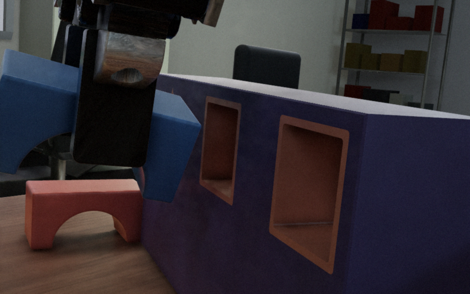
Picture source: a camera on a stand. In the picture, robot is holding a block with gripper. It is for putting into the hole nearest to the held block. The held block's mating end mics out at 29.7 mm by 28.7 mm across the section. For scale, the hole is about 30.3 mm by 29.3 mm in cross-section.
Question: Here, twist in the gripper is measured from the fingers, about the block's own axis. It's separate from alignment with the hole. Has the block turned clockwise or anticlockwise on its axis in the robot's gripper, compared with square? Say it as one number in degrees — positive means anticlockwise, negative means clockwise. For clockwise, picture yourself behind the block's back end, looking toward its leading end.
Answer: -12
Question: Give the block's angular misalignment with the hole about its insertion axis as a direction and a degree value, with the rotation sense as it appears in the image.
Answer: clockwise 15 deg
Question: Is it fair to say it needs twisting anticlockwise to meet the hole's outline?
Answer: Yes
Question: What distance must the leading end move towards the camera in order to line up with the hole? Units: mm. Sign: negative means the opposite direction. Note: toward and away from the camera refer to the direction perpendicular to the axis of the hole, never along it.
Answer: 0.0
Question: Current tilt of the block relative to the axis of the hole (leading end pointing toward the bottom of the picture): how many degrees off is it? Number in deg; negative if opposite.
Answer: 11
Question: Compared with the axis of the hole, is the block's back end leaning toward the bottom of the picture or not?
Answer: No
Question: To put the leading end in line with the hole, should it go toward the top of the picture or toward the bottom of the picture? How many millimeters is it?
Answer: Up, 0.6 mm
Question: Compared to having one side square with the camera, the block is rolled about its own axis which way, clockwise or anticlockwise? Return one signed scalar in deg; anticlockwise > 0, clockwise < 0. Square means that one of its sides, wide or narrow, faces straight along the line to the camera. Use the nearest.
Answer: -21
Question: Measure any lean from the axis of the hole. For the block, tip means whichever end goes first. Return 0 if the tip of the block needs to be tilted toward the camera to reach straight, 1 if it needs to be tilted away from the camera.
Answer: 0
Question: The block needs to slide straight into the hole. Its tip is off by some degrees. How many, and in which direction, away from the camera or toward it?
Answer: 3 degrees, away from the camera.
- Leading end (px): x=176, y=148
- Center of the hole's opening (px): x=218, y=147
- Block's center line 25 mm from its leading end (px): x=106, y=131
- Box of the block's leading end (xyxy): [154, 95, 203, 205]
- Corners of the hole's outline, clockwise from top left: x=207, y=101, x=238, y=109, x=230, y=198, x=201, y=179
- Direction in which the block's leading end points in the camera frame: [0.87, 0.22, 0.44]
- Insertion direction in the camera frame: [0.92, 0.02, 0.40]
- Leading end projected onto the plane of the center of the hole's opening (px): x=218, y=148
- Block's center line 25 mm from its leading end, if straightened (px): x=104, y=146
